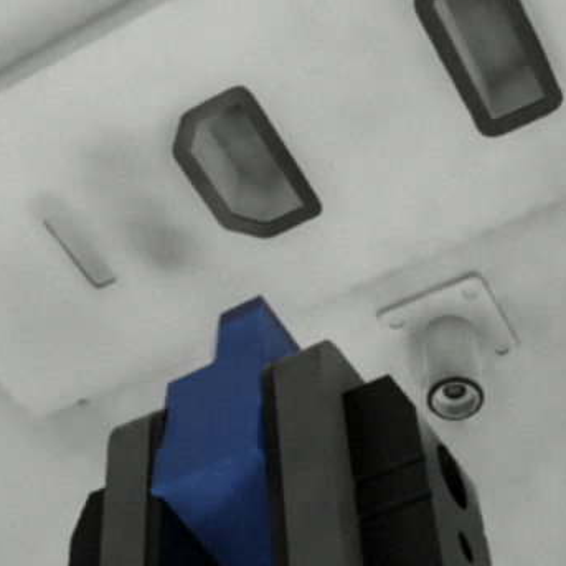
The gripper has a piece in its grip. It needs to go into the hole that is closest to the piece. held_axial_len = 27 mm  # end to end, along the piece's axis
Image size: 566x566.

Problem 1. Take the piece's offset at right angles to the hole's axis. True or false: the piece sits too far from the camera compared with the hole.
False
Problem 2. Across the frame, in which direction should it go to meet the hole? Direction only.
left
